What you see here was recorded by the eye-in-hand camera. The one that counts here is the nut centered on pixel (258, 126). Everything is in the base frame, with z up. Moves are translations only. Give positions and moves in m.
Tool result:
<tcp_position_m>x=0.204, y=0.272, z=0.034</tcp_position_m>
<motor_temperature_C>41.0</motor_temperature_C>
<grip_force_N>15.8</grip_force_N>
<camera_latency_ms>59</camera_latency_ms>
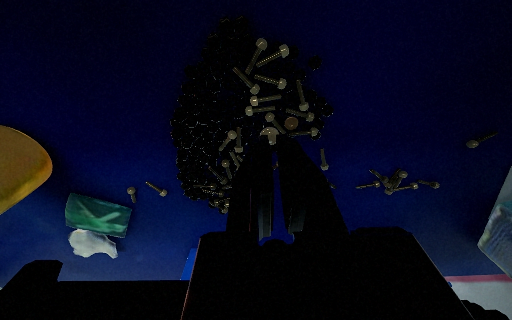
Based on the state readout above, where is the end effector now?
x=0.204, y=0.272, z=0.034

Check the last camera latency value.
59 ms
